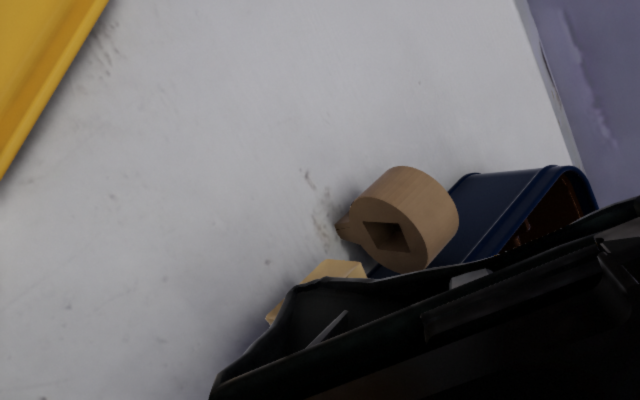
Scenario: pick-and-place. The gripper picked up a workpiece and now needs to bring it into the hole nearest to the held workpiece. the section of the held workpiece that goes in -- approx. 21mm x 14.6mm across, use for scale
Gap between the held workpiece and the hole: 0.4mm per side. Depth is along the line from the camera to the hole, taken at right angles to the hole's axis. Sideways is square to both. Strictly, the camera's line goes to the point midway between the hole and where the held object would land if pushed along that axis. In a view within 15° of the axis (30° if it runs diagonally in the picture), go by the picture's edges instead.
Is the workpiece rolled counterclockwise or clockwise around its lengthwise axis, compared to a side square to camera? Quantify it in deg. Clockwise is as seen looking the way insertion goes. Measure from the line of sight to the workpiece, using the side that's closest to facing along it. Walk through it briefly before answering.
Across its leading end, its midline runs from (343, 259) to (358, 288)
Square to the camera, that would run from (337, 261) to (364, 287)
So it's rolled about 33° clockwise
Answer: Clockwise, 33°
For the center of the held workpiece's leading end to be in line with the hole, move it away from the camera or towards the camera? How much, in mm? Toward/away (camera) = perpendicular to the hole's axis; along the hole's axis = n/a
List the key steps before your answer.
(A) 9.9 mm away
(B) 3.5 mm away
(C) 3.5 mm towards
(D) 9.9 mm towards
Leading end at (351, 274), hole at (386, 236)
Gap along the axis ≈ 30.6 mm
Pushed straight in, it lands at (396, 228)
Its miss has a component of 13.2 px towards the camera
Scale that way ≈ 1.34 px/mm
Offset = 13.2 / 1.34 = 9.9 mm
Answer: A
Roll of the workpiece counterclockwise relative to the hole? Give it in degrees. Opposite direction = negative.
1
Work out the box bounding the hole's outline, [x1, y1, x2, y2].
[363, 221, 410, 252]
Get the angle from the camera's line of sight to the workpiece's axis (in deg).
61°
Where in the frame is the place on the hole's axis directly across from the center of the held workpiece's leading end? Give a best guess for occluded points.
(342, 282)
